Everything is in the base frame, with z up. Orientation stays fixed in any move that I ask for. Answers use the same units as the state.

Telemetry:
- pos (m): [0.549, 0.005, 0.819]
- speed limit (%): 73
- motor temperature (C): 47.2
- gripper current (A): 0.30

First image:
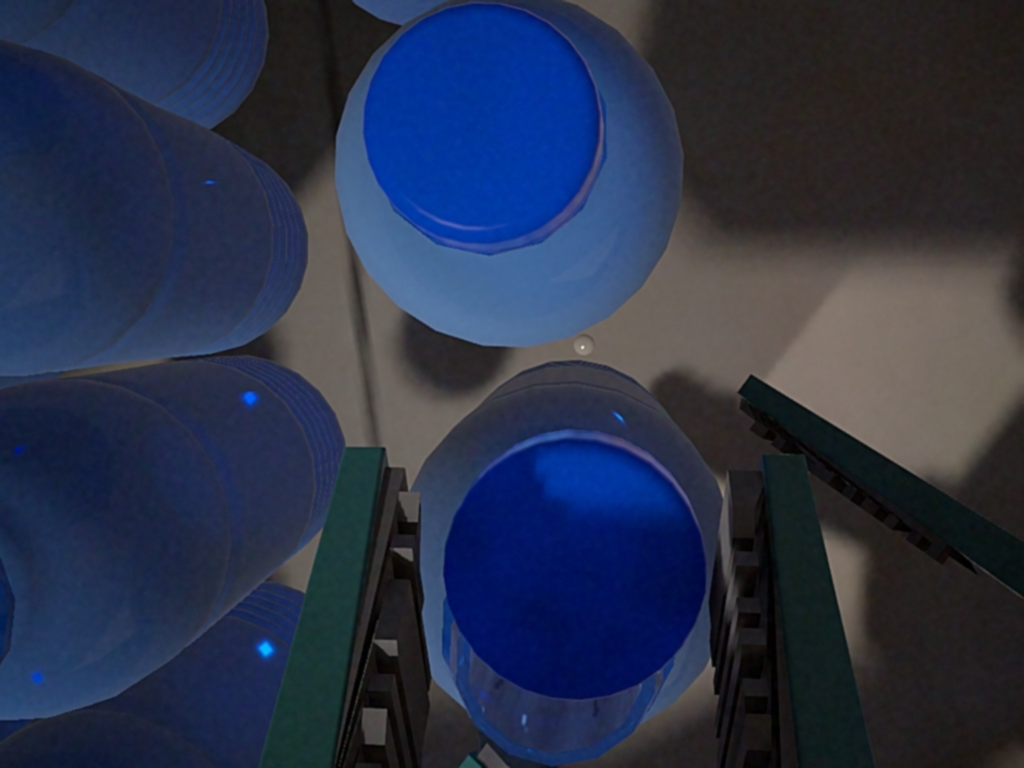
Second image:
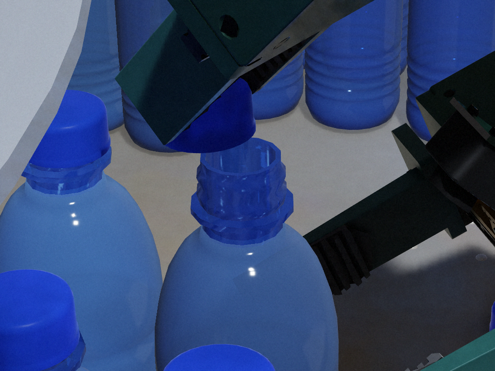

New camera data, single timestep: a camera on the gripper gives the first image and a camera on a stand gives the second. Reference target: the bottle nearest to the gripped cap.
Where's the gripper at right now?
[0.549, 0.005, 0.819]
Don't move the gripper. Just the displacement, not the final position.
[0.000, 0.000, 0.000]
